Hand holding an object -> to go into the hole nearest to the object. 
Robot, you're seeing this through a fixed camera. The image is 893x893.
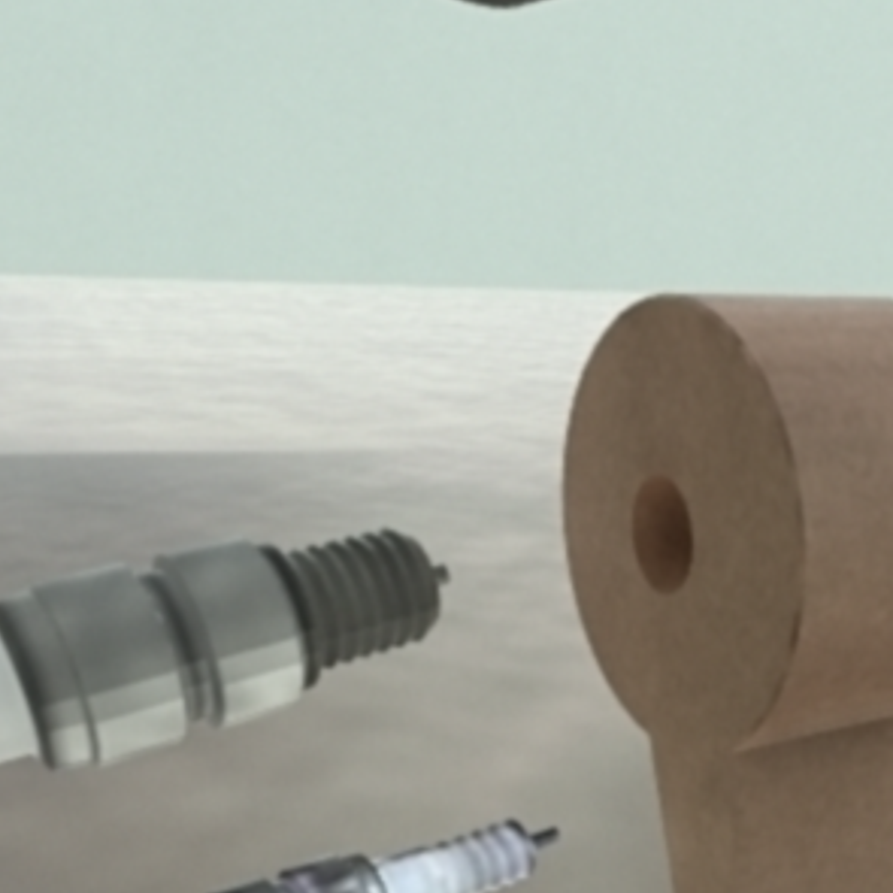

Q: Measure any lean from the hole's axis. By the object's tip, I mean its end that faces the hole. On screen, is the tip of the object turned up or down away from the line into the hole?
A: up
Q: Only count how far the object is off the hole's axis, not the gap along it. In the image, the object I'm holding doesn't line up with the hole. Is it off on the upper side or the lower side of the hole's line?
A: lower
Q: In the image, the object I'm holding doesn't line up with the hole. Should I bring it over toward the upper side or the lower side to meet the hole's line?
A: upper
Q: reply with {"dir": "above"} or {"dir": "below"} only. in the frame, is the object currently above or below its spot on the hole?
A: {"dir": "below"}
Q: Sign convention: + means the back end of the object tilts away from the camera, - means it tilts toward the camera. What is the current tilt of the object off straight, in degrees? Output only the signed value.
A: -6
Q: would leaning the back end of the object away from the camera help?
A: yes
